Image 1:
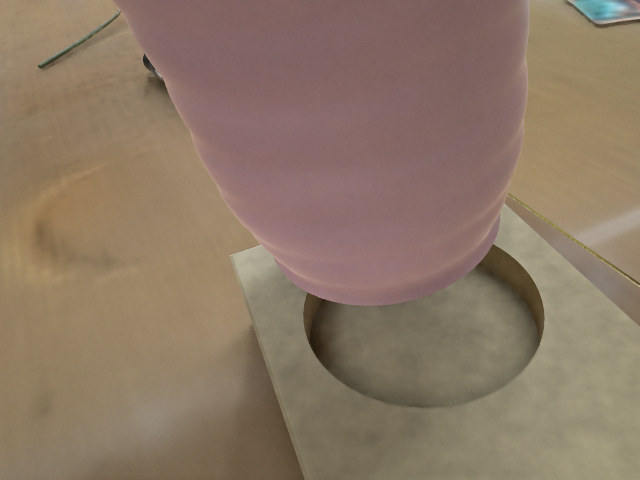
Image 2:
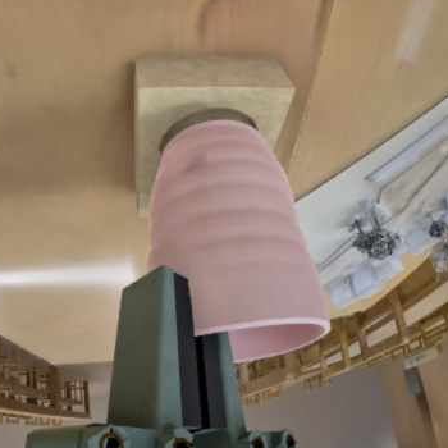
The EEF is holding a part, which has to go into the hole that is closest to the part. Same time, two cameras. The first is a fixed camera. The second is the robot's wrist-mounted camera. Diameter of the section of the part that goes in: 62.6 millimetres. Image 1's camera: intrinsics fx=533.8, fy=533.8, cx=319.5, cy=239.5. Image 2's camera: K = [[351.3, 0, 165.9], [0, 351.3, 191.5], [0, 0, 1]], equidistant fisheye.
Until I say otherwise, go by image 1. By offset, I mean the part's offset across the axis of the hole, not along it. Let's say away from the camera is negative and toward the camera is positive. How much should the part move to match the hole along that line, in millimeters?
+10.5 mm
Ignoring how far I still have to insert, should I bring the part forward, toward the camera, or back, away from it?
I should bring it forward.
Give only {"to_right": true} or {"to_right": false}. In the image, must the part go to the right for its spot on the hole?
{"to_right": true}
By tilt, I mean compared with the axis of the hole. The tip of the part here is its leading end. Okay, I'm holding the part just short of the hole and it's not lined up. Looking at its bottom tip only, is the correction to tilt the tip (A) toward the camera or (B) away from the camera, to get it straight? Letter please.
A
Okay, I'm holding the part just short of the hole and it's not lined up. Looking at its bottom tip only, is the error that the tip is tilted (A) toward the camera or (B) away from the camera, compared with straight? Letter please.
B
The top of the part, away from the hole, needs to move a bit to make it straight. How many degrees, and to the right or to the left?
4° to the right
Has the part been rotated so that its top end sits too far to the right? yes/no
no
